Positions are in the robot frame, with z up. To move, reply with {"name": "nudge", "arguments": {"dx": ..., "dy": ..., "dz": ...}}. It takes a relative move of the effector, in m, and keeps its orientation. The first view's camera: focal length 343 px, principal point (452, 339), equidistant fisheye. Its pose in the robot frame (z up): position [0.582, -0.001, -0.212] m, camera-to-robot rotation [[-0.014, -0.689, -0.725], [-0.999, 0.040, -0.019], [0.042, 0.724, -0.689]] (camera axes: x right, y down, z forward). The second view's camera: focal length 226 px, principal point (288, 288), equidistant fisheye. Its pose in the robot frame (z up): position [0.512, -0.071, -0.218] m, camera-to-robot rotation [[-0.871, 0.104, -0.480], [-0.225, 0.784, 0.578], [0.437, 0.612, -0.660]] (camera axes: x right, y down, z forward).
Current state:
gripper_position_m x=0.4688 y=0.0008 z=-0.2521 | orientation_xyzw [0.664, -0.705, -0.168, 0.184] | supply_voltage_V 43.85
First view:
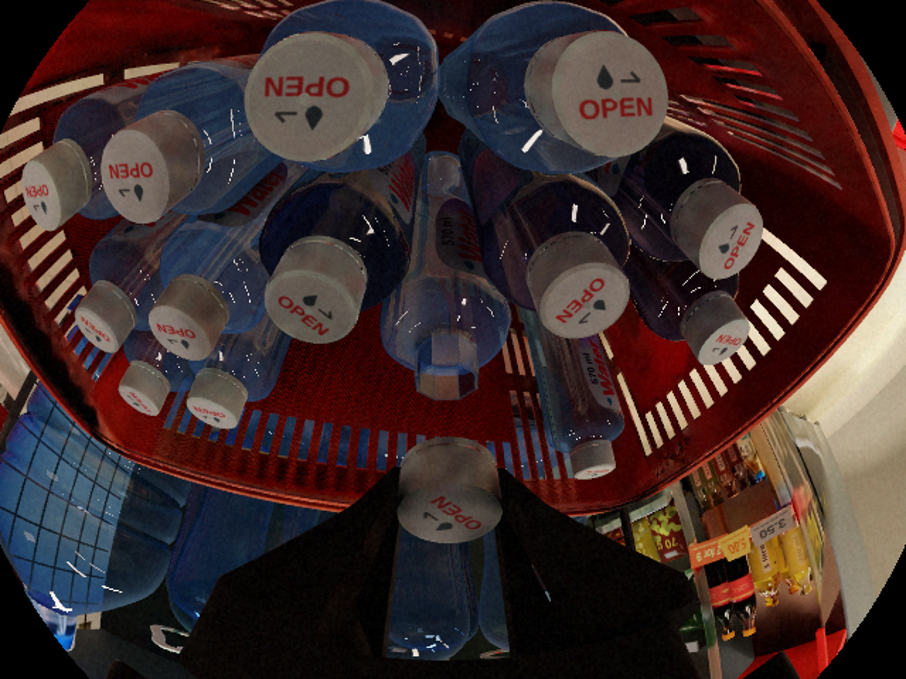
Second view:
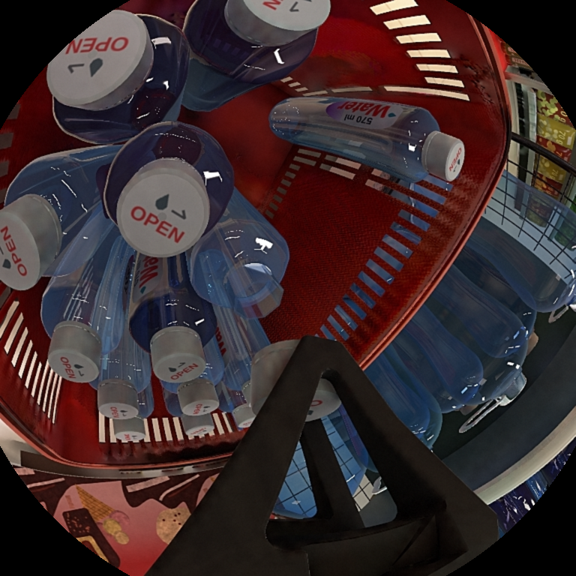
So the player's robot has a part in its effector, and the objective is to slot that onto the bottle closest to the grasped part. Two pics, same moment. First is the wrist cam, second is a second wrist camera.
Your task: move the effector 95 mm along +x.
{"name": "nudge", "arguments": {"dx": 0.0950, "dy": 0.0000, "dz": 0.0000}}

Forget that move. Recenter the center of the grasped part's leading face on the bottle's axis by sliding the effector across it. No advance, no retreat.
{"name": "nudge", "arguments": {"dx": -0.0003, "dy": -0.0006, "dz": 0.0000}}
